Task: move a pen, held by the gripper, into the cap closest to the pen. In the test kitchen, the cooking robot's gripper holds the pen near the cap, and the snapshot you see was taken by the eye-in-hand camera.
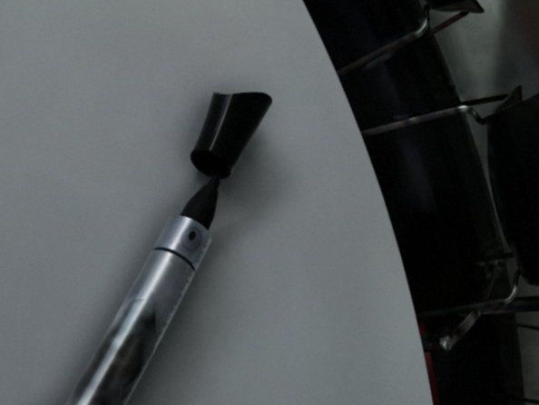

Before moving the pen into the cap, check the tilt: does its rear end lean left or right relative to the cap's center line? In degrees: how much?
right, 1°
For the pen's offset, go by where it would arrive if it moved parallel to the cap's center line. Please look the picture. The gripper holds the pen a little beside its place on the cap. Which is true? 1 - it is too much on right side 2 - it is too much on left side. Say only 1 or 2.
1
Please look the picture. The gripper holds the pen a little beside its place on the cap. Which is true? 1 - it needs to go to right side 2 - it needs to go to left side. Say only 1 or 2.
2
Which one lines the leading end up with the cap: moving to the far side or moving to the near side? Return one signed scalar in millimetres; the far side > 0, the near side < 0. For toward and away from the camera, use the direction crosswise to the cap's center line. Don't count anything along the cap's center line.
0
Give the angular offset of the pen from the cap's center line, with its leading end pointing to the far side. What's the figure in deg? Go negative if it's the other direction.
1
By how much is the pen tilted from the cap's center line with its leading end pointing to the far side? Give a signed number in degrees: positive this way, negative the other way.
1
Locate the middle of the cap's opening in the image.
(210, 164)
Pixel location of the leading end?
(217, 175)
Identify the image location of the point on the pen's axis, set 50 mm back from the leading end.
(153, 298)
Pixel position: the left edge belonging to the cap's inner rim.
(193, 154)
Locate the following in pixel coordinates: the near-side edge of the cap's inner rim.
(215, 154)
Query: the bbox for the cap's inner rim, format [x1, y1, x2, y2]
[193, 150, 228, 177]
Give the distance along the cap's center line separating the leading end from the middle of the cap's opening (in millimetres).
3 mm
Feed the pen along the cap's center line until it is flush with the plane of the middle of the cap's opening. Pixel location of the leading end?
(220, 169)
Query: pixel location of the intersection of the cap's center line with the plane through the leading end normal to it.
(207, 169)
